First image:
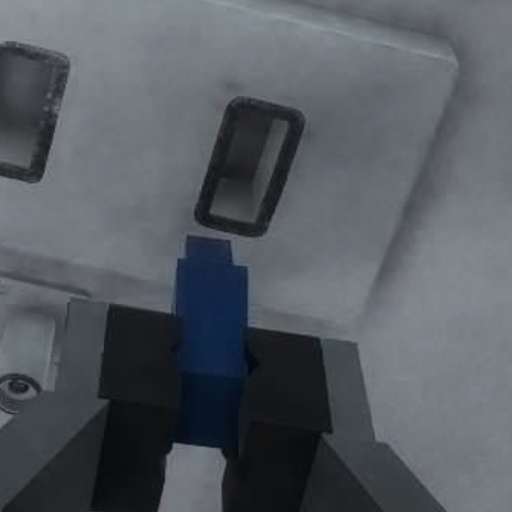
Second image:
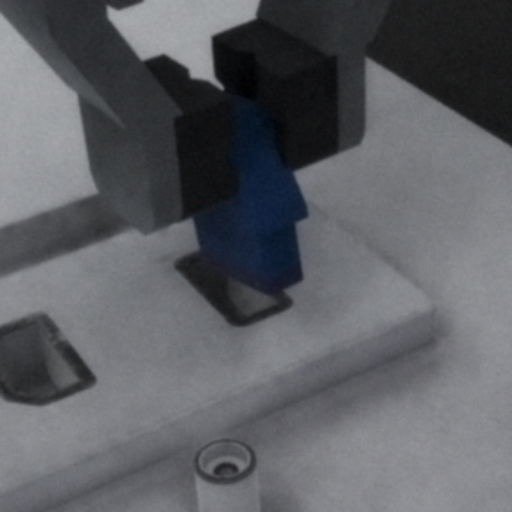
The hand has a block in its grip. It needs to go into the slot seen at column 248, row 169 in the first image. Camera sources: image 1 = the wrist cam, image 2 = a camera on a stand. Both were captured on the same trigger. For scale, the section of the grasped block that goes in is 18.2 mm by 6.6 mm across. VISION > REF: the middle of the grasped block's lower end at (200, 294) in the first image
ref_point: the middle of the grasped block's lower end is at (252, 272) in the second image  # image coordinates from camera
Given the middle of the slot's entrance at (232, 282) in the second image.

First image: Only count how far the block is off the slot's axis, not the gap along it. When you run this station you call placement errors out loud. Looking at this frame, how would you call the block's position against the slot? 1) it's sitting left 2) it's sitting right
1
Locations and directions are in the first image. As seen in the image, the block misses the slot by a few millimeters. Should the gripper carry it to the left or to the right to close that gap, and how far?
To the right, 7.4 mm
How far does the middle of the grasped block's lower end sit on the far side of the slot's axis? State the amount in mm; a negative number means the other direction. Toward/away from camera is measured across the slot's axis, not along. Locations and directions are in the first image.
13.1
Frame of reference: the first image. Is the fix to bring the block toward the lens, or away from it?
Toward the lens, 13.1 mm.
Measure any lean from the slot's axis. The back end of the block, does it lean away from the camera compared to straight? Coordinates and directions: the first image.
No
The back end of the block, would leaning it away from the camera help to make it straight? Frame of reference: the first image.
Yes
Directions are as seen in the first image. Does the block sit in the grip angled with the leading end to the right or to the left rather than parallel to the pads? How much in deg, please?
0°
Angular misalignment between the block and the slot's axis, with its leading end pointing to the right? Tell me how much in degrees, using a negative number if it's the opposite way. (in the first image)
-2
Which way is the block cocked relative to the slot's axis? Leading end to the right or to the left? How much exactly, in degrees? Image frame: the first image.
Left, 2°
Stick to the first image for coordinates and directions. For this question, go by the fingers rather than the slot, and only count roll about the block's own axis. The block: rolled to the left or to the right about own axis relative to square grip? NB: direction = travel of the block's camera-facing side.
Left
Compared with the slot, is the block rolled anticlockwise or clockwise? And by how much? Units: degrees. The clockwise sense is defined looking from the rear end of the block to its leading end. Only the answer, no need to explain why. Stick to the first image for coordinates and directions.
Anticlockwise, 7°
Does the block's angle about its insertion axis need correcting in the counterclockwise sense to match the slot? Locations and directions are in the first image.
No.
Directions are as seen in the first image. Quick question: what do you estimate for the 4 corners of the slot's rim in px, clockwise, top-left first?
(240, 110), (290, 121), (255, 226), (208, 215)
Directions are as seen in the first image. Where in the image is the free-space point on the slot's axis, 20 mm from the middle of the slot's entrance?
(253, 256)
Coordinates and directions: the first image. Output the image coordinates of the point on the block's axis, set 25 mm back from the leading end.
(205, 403)
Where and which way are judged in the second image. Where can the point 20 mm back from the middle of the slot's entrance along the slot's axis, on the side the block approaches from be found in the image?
(222, 180)
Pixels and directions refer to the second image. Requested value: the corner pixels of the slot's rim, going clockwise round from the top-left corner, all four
(186, 263), (223, 248), (280, 302), (241, 318)
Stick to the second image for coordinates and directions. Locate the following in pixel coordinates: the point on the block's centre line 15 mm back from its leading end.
(234, 182)
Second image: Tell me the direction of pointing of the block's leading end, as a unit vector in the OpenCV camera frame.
[0.18, 0.85, 0.50]
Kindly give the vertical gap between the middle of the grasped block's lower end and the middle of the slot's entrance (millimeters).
12.0 mm
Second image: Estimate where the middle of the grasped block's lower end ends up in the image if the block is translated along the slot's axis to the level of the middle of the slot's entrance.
(257, 333)
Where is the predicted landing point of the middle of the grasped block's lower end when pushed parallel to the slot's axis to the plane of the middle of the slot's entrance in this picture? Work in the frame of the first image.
(201, 240)
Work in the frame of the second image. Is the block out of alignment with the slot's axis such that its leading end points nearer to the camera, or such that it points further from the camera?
Nearer
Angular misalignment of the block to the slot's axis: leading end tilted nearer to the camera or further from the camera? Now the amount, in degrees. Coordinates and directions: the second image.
Nearer, 9°
